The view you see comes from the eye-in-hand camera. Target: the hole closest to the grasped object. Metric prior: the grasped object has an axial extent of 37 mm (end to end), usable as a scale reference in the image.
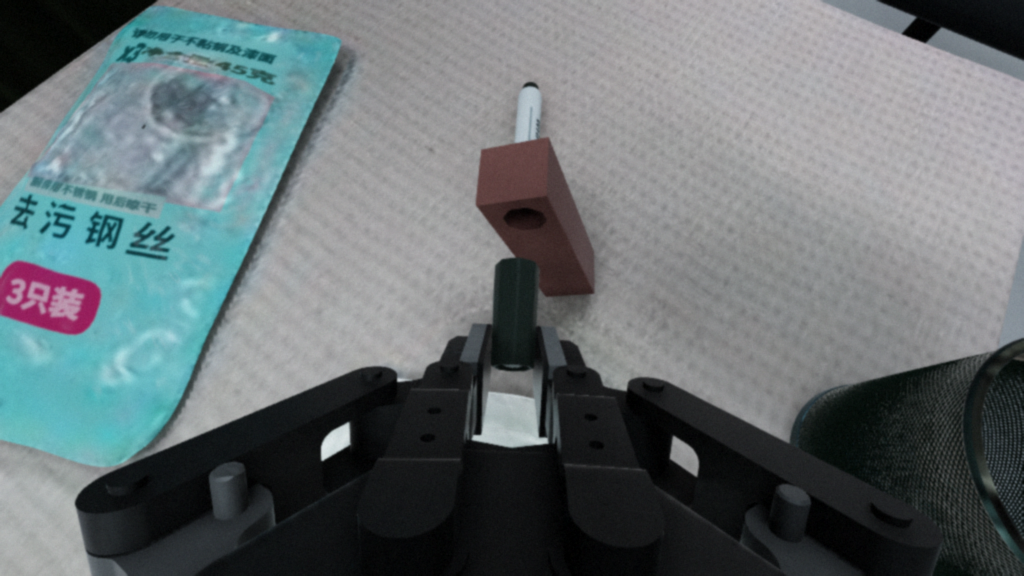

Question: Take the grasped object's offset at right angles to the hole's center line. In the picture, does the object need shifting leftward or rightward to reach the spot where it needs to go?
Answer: It needs shifting rightward.
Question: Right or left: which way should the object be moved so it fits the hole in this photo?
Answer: right
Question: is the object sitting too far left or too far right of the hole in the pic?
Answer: too far left
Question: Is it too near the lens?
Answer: Yes
